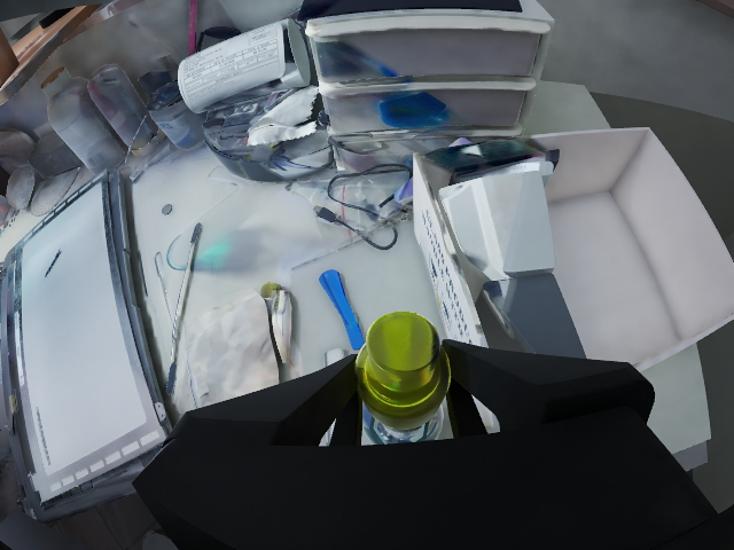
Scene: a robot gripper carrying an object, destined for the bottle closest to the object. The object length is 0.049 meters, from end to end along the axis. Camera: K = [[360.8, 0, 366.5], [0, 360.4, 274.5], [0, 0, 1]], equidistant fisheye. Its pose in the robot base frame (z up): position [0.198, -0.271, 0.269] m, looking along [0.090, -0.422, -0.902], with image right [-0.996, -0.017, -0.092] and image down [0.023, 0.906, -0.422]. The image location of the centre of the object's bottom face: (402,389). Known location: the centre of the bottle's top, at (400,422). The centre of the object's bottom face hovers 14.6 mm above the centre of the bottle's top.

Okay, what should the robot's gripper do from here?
Swing the object's upper end 6° down in the image, pivoting on its bottom. Move the object 1 mm left and 11 mm down in the image. Then push it straight on.

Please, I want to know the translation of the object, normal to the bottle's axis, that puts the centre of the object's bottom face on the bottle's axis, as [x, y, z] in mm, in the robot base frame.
[0.8, 11.3, 0.0]

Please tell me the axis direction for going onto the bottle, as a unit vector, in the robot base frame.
[0.00, 0.00, -1.00]

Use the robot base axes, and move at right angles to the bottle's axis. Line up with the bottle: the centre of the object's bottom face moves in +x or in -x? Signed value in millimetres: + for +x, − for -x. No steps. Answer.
1

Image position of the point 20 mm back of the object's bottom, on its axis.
(402,374)

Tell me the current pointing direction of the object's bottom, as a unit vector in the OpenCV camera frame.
[0.08, 0.52, 0.85]

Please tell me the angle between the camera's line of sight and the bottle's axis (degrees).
2

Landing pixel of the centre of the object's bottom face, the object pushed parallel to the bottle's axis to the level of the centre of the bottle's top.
(402,394)

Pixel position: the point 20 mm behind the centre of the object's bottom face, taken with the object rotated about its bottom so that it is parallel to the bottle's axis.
(402,381)

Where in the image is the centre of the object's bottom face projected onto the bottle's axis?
(399,421)
